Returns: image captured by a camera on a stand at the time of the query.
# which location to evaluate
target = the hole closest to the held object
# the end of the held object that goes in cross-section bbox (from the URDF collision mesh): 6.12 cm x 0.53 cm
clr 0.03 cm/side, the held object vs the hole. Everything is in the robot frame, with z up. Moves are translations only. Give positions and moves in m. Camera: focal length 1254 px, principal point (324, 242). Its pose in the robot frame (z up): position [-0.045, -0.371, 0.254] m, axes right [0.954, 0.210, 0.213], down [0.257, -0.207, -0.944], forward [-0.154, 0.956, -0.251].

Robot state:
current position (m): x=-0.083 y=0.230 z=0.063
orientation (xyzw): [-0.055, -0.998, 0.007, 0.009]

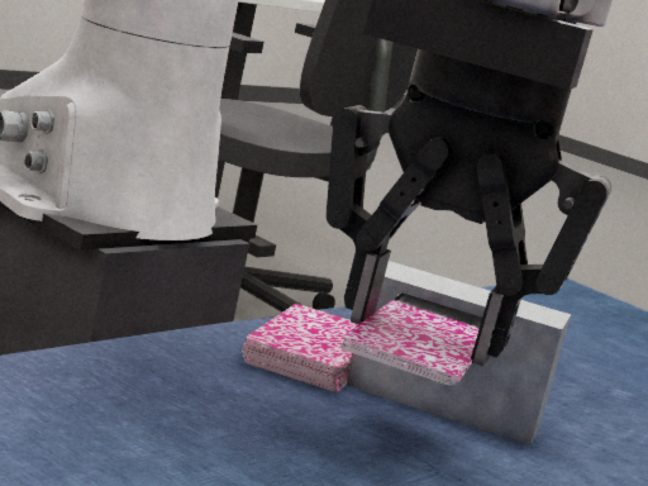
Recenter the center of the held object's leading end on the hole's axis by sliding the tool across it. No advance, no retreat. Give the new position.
x=-0.083 y=0.230 z=0.062

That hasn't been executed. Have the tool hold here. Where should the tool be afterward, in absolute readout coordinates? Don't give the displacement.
x=-0.083 y=0.230 z=0.063
